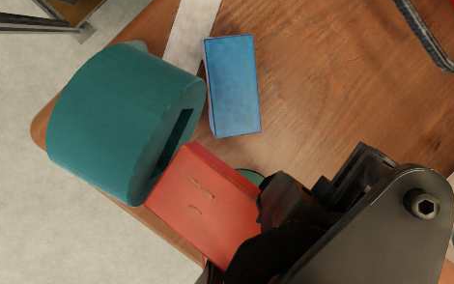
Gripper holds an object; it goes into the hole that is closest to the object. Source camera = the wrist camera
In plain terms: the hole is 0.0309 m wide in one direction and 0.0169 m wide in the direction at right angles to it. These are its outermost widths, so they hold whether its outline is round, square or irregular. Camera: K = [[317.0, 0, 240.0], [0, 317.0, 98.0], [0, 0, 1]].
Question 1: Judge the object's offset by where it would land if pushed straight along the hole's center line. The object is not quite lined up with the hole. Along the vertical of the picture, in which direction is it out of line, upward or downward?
Downward
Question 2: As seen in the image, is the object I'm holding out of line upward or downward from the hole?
downward
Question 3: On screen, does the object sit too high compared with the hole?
No
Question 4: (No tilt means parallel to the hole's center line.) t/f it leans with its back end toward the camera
true
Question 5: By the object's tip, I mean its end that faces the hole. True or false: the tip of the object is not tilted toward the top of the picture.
False
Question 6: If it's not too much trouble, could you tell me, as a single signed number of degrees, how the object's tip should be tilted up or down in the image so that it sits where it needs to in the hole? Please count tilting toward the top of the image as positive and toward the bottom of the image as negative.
-9.1°
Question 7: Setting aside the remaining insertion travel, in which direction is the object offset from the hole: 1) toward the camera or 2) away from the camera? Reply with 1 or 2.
1
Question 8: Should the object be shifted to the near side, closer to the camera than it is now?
No
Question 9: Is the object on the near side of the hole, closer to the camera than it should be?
Yes
